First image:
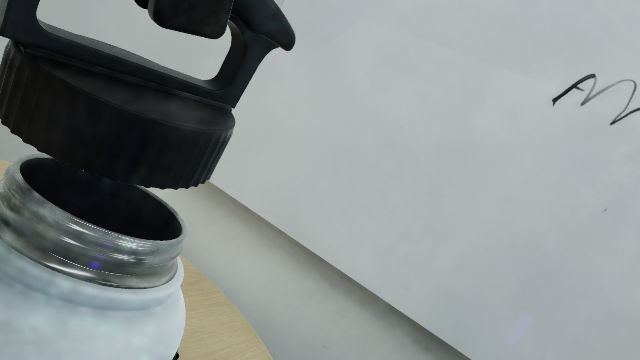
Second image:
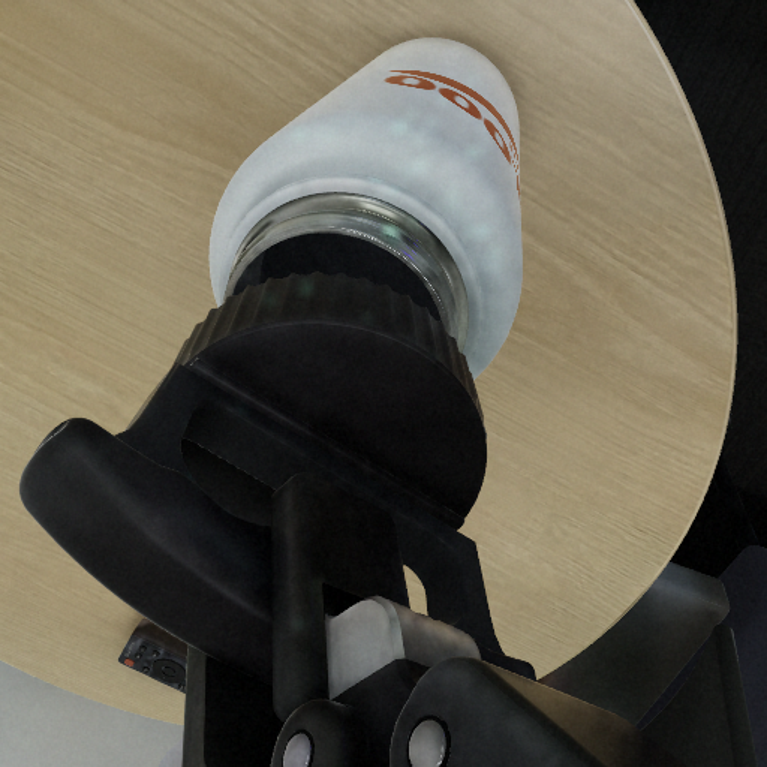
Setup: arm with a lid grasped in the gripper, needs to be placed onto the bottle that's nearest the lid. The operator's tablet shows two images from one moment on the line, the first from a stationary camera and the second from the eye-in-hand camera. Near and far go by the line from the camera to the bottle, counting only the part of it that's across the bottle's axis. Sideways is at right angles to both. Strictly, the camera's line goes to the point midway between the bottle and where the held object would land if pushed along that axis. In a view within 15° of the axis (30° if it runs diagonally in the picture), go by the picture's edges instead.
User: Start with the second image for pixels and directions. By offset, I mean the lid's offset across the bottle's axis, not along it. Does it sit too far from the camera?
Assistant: Yes.
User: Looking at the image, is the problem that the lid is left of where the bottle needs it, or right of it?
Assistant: It's right of it.
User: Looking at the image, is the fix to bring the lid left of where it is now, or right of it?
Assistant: The fix is to bring it left.
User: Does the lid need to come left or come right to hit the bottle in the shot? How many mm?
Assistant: Left, 4.4 mm
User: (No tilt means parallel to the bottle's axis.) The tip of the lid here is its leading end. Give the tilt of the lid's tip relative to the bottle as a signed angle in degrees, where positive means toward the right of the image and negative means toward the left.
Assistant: -11°
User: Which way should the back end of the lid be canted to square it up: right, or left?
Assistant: It should be canted left.
